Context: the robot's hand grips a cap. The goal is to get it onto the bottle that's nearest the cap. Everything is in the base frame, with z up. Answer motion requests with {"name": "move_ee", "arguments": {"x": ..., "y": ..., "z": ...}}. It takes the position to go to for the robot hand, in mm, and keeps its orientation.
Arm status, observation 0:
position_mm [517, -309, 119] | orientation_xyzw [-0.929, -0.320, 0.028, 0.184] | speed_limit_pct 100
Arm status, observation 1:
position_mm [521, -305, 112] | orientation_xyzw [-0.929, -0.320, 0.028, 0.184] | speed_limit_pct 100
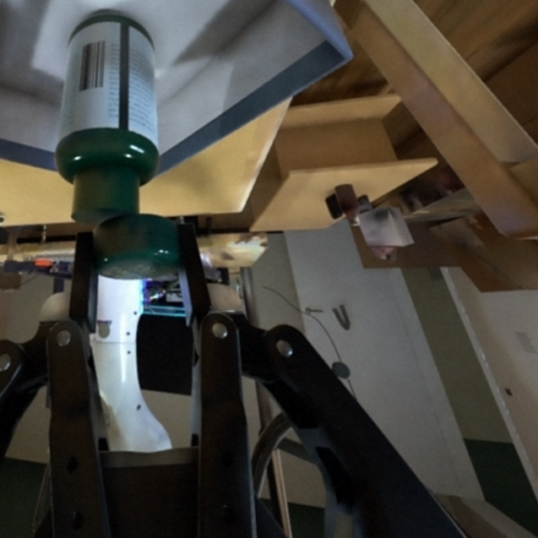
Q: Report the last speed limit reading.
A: 100%
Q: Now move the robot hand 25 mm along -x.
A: {"name": "move_ee", "arguments": {"x": 496, "y": -305, "z": 112}}
